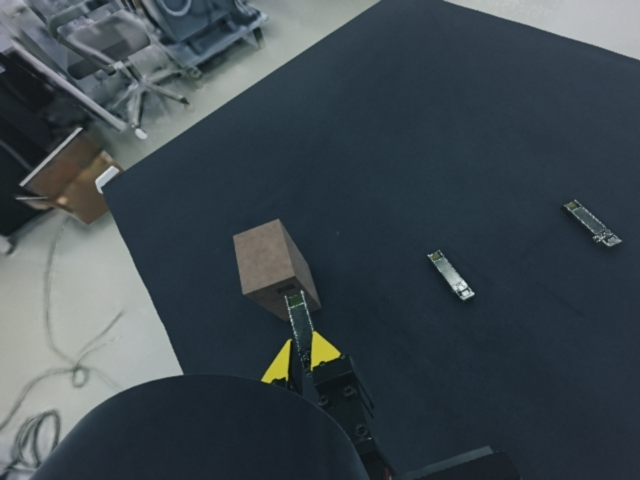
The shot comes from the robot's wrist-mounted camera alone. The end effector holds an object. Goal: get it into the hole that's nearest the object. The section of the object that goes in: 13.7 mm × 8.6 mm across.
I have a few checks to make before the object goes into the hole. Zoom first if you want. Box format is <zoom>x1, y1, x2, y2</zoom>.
<zoom>210, 240, 360, 390</zoom>
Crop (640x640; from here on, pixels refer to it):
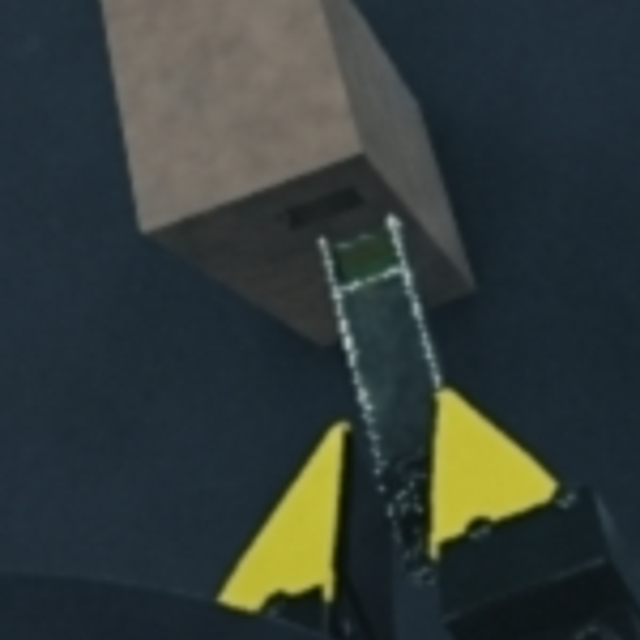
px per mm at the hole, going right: 5.2

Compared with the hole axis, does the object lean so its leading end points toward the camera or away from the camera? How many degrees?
away, 3 degrees

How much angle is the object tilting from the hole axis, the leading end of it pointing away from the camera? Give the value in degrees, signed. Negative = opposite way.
+3
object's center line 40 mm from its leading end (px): x=423, y=458
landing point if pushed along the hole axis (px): x=344, y=167
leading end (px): x=361, y=232

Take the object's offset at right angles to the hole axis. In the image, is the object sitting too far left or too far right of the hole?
Right

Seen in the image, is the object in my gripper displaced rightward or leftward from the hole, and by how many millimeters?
Rightward, 6.0 mm
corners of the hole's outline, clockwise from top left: x=273, y=214, x=352, y=185, x=367, y=203, x=292, y=231

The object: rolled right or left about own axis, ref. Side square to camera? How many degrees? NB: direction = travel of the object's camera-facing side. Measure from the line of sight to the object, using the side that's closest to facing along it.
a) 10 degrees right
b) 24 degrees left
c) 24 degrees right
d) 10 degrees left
d
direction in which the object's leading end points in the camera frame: [-0.29, -0.80, 0.53]
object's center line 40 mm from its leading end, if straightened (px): x=423, y=461
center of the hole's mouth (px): x=321, y=208

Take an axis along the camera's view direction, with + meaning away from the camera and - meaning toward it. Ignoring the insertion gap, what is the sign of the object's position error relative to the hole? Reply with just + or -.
-

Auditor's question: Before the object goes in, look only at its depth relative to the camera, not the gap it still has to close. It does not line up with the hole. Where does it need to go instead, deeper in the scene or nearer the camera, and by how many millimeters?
Deeper in the scene, 16.4 mm
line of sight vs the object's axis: 67 degrees
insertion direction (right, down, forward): [-0.29, -0.82, 0.49]
